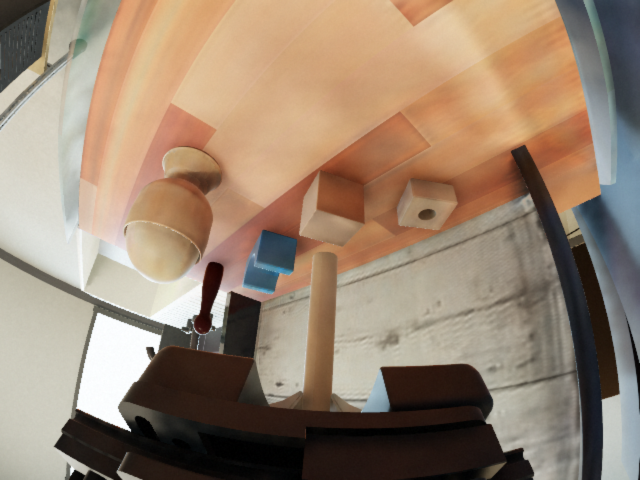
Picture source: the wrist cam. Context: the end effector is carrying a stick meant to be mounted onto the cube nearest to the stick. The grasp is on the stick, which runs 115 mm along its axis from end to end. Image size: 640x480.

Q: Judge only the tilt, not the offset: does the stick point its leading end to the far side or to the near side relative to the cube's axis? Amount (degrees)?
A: 2° to the near side
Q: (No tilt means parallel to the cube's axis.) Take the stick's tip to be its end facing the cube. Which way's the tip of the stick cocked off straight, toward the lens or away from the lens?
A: Toward
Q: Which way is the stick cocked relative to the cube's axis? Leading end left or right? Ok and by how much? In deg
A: 1° left
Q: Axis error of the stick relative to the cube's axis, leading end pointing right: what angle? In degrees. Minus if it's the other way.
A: -1
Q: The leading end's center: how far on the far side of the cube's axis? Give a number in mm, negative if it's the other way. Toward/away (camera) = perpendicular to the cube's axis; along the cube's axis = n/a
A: 20.1
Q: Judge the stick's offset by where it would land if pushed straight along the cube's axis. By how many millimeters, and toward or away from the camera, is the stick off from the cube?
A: 20.1 mm away from the camera.
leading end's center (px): [325, 257]
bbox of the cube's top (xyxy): [298, 209, 365, 247]
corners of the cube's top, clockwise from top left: [316, 209], [365, 224], [342, 247], [298, 235]
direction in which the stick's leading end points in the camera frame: [0.05, -0.86, 0.50]
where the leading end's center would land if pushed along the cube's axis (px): [325, 247]
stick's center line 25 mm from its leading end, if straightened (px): [322, 294]
